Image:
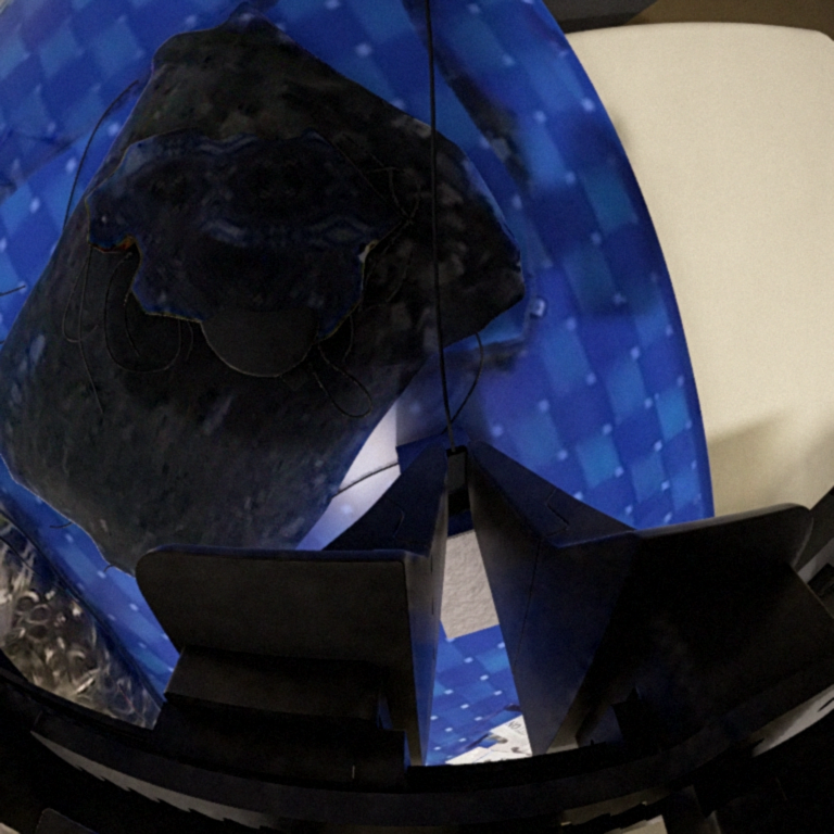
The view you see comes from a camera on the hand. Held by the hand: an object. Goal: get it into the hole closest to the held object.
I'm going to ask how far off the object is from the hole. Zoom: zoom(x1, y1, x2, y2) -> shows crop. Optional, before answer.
zoom(360, 380, 560, 580)
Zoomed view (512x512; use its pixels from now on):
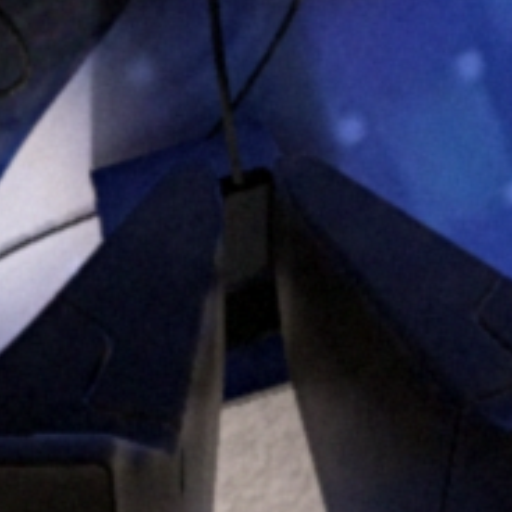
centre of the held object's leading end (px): [246, 271]
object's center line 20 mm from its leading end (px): [247, 96]
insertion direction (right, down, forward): [0.26, 0.89, 0.37]
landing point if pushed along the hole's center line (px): [255, 307]
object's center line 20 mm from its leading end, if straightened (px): [199, 98]
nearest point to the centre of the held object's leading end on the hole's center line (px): [244, 273]

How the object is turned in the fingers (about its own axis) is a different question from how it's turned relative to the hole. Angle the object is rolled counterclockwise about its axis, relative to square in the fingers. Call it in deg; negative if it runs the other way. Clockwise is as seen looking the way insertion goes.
25

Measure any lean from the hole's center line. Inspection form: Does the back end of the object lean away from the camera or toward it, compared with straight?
The back end leans 4° toward the camera.

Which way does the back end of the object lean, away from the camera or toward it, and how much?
Toward the camera, 4 degrees.

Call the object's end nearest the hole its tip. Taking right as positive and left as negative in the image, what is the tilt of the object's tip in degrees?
-13°

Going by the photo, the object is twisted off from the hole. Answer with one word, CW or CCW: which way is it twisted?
CCW

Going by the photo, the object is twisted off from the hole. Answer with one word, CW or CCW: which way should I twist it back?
CW
